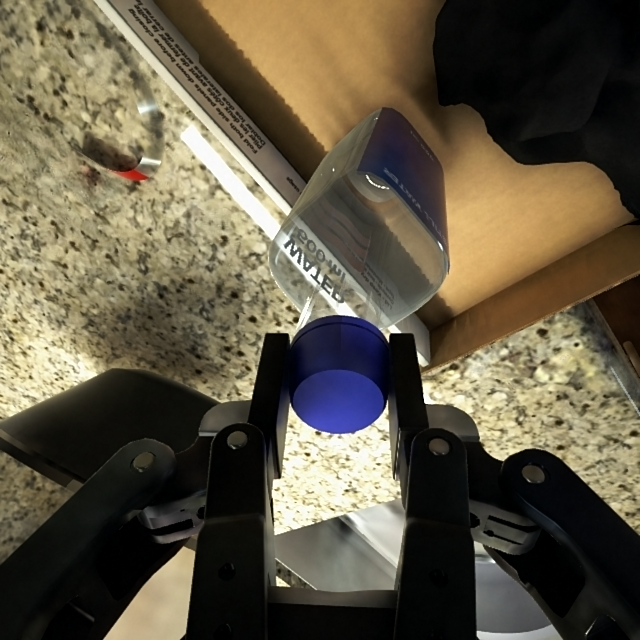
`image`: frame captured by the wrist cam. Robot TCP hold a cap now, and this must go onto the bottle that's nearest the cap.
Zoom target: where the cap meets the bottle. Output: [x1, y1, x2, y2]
[270, 250, 430, 410]
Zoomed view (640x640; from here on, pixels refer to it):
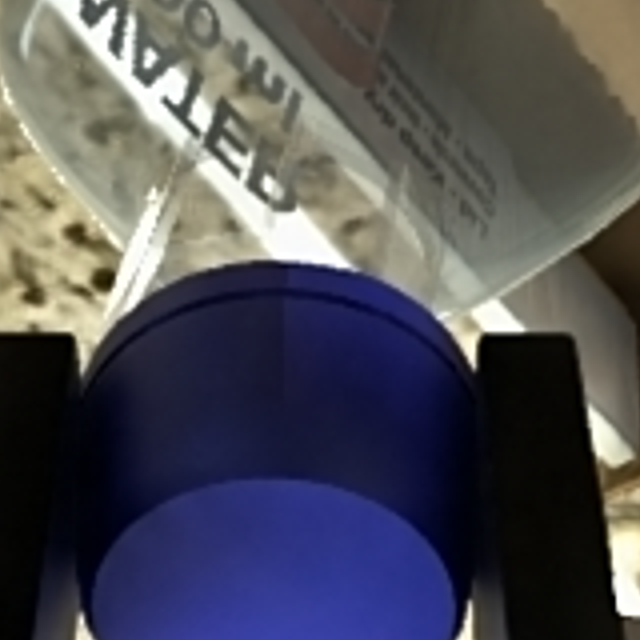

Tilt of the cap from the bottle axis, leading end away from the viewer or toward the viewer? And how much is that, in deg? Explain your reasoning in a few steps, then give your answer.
If it were straight, the cap would be seen about 41° from end-on
It's seen about 39° from end-on
Its back end leans 41 - 39 = 2° toward the viewer, so its leading end points away from the viewer
=> 2° away

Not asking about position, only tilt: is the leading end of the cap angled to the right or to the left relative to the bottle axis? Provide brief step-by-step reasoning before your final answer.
Leading end at x=278, y=417
20 mm back along its center line: x=271, y=599
If it were straight, that would be at x=232, y=599
The difference has a component of 37.3 px to the right
At about 14.35 px/mm, that's 37.3 / 14.35 = 2.6 mm
Its back end leans asin(2.6 / 20) = 7° that way, so its leading end points to the left
=> left

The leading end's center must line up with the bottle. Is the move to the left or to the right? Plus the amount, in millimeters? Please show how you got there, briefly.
Leading end at x=278, y=417, bottle at x=256, y=361
Gap along the axis ≈ 4.3 mm
Pushed straight on, it lands at x=286, y=383
Its miss has a component of 34.9 px to the right
Scale that way ≈ 12.52 px/mm
Offset = 34.9 / 12.52 = 2.8 mm
=> 2.8 mm left

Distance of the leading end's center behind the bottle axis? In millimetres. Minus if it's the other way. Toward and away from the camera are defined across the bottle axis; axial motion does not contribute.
1.4

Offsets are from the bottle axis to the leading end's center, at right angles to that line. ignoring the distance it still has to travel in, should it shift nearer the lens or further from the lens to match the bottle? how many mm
nearer the lens, 1.4 mm

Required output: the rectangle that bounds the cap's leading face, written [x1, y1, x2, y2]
[79, 252, 482, 563]

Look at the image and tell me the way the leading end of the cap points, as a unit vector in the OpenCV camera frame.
[0.06, -0.58, 0.81]

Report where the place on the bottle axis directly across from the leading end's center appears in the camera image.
x=247, y=394
